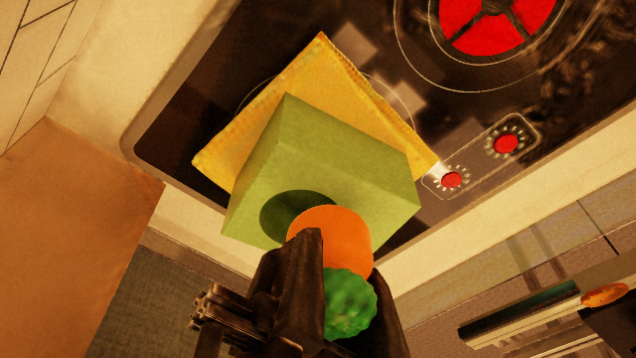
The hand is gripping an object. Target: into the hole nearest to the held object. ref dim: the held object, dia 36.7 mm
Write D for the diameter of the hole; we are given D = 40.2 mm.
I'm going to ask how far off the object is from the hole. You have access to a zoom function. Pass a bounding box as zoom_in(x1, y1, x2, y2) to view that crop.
zoom_in(200, 58, 500, 358)
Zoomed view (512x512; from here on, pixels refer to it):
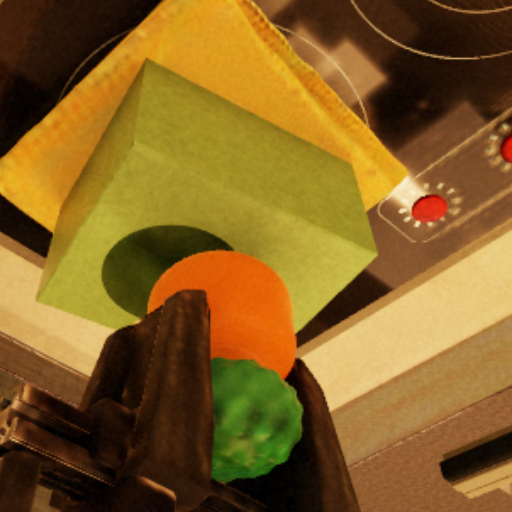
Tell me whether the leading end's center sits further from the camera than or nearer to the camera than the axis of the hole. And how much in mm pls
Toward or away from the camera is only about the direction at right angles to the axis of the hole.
5.9 mm nearer
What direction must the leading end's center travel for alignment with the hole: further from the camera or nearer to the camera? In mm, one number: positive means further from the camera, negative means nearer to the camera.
5.9
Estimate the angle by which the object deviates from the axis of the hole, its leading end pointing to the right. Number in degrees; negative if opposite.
0
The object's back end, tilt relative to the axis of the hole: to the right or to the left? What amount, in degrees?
0 degrees
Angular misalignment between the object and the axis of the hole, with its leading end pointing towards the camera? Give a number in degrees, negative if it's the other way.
-1
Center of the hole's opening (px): (173, 278)
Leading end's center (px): (219, 294)
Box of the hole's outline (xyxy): [101, 224, 244, 325]
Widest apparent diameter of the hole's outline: 143 px
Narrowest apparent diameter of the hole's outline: 100 px
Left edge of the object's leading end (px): (155, 293)
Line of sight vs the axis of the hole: 46 degrees
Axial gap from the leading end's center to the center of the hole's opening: 11.1 mm
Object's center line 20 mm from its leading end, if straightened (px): (220, 356)
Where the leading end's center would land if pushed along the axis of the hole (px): (218, 264)
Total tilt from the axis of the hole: 1 degree
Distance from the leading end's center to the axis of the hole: 13.9 mm
